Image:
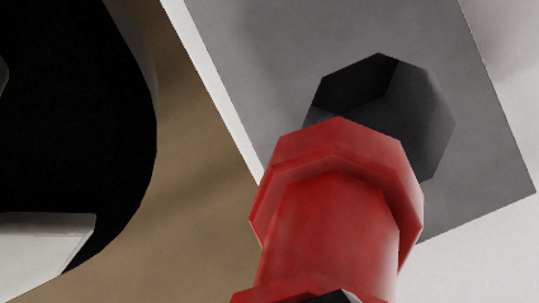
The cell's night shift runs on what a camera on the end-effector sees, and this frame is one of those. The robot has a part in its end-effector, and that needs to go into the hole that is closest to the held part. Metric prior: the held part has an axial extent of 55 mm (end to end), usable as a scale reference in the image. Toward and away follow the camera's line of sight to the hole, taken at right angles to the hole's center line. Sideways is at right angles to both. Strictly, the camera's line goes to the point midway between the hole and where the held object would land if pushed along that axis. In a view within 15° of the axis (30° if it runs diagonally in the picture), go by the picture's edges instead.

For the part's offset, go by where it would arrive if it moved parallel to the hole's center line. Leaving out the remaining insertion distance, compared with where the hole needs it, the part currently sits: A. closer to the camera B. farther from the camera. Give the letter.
A

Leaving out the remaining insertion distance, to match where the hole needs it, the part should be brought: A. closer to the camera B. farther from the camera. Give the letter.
B

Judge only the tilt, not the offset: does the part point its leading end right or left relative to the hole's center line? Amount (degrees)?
13° right

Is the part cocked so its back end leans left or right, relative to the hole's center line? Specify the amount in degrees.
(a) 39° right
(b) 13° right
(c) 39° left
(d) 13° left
d

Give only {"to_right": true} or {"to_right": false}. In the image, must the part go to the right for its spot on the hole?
{"to_right": true}

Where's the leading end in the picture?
[340, 188]

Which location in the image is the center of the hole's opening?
[378, 128]

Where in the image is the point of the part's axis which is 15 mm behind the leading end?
[330, 249]

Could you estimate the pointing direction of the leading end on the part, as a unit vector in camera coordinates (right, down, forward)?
[0.17, -0.33, 0.93]

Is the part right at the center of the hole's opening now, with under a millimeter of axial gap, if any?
no

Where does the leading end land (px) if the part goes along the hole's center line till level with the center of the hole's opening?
[313, 118]

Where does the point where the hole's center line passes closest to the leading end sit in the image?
[415, 199]
